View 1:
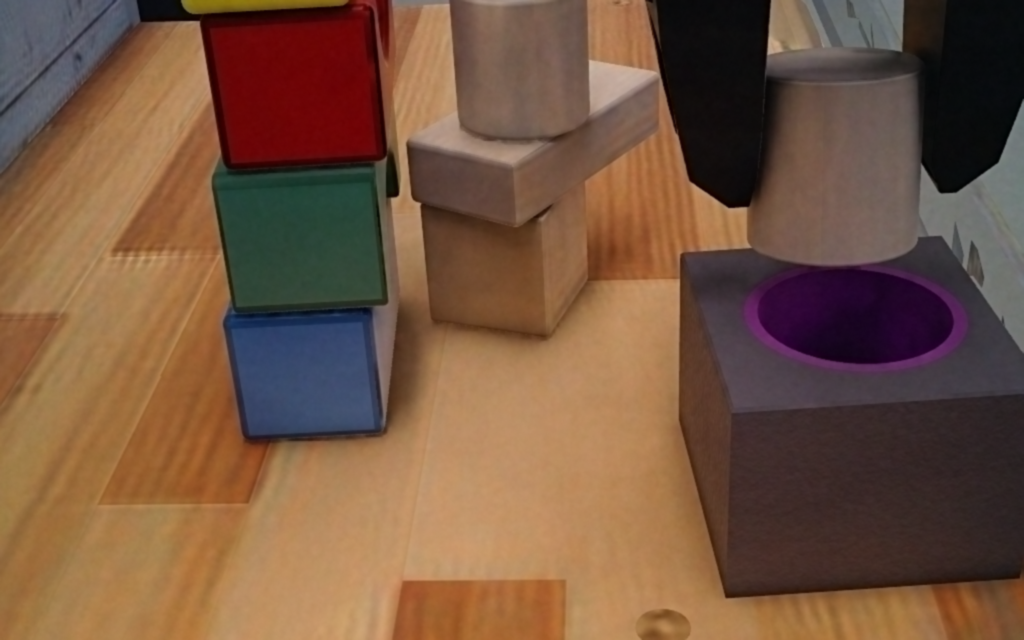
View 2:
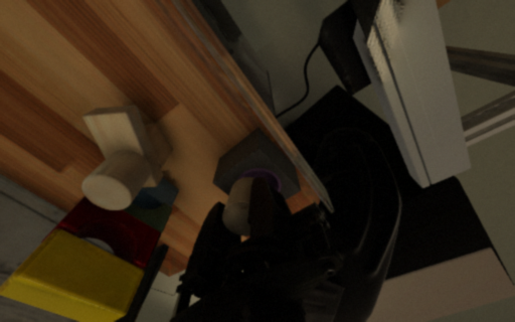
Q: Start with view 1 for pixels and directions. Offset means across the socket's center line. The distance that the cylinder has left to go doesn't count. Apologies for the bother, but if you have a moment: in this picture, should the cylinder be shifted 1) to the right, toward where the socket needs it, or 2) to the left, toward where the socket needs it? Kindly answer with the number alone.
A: 1
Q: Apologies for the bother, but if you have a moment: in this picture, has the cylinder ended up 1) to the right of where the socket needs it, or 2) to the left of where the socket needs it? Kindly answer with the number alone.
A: 2
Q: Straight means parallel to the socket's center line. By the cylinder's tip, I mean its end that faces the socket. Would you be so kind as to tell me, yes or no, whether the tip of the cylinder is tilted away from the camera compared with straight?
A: No
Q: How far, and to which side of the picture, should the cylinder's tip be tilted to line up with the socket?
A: 2° to the left
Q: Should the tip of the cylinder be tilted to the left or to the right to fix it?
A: The tip should be tilted to the left.
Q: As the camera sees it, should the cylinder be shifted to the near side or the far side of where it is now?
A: the near side
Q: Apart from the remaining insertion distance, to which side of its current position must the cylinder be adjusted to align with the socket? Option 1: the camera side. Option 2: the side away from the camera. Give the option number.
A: 1
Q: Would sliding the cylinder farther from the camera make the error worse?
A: Yes
